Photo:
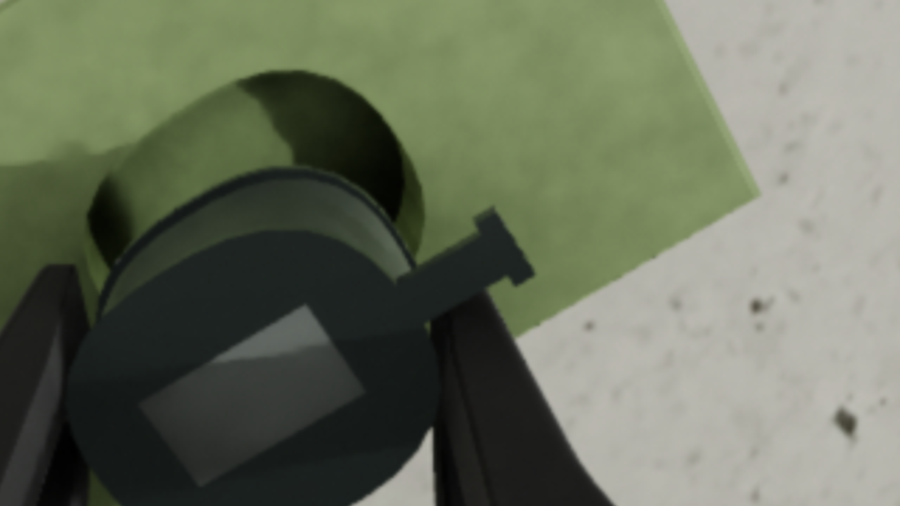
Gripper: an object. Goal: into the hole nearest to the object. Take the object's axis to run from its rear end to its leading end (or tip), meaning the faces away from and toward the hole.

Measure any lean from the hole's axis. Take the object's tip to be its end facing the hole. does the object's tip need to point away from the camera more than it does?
no
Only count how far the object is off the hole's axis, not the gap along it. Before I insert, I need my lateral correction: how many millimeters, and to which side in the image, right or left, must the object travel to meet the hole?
1.7 mm, right
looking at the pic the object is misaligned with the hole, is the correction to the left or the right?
to the right
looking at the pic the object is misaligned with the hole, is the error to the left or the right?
to the left
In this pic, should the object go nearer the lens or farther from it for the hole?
Nearer
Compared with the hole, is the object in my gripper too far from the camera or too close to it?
It's too far from the camera.
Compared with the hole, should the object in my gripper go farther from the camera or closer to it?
It should go closer to the camera.
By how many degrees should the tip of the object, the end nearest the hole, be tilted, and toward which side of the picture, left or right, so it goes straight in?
7° to the left
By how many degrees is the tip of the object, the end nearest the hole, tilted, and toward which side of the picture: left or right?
7° to the right
